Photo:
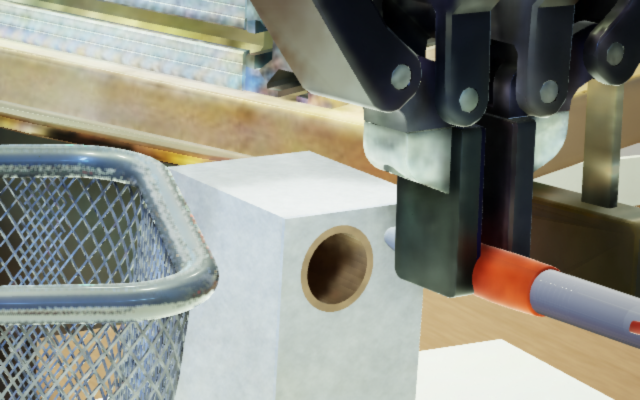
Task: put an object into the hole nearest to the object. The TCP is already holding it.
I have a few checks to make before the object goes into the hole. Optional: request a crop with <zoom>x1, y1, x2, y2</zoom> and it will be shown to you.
<zoom>230, 110, 480, 360</zoom>
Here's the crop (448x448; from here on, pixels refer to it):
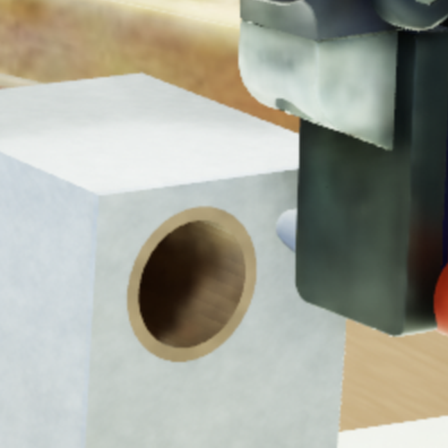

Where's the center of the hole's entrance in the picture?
[192, 284]

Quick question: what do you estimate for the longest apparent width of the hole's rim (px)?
132 px

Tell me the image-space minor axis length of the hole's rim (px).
101 px

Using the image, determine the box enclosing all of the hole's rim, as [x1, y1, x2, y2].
[138, 220, 245, 348]

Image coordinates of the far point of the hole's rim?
[238, 304]

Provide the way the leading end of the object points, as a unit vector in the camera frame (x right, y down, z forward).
[-0.58, -0.20, 0.79]

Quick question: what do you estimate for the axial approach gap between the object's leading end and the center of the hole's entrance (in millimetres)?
5.0 mm

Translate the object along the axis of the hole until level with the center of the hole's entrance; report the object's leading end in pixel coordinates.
[263, 215]

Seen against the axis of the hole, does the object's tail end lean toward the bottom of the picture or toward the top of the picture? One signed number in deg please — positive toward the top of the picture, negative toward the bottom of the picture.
2

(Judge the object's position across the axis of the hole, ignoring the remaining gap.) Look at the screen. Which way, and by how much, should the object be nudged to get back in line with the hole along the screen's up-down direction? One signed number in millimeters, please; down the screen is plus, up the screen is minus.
+11.7 mm

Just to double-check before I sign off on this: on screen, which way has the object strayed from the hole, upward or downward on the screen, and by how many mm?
Upward, 11.7 mm

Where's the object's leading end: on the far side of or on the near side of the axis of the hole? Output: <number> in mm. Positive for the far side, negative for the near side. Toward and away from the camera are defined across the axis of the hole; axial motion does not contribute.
6.4

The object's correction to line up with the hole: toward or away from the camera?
Toward

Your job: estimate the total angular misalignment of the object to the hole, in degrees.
2°
